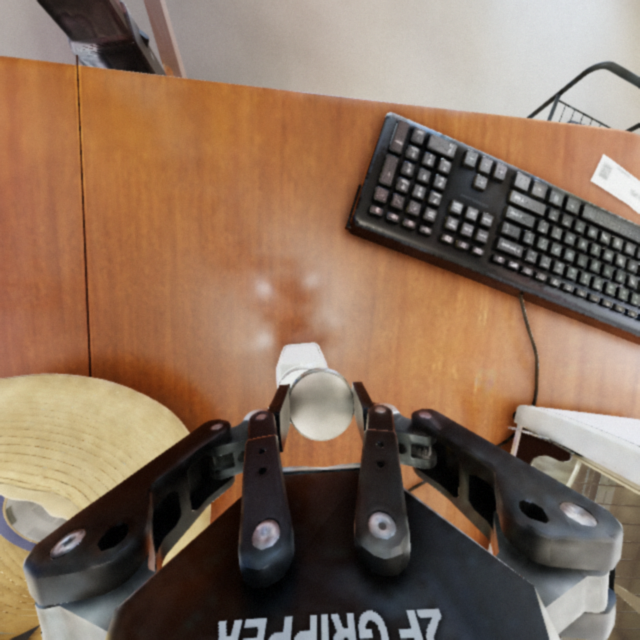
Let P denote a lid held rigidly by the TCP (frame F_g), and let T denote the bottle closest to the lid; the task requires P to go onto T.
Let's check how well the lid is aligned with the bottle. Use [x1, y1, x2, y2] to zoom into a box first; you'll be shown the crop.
[230, 310, 410, 490]
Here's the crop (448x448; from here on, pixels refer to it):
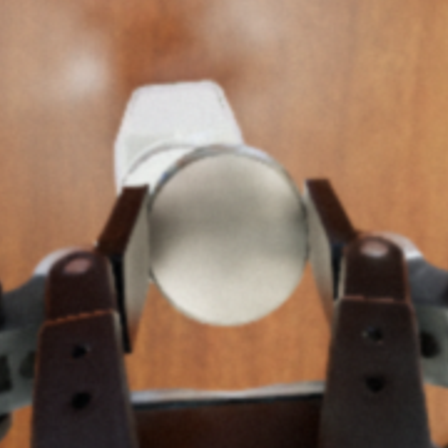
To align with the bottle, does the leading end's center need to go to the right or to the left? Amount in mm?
11.4 mm left
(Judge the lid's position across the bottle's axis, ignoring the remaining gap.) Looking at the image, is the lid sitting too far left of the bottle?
No
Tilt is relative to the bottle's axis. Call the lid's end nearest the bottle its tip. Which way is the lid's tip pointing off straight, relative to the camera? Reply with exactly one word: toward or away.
away
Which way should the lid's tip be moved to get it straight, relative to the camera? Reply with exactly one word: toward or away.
toward
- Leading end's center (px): (226, 226)
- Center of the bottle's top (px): (183, 221)
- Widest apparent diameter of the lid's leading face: 170 px
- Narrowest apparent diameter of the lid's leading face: 163 px
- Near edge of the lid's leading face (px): (215, 143)
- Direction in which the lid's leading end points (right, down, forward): [0.00, 0.13, 0.99]
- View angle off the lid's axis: 12°
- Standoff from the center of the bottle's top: 6.8 mm
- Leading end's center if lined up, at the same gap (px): (184, 232)
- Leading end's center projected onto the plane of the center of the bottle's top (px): (223, 215)
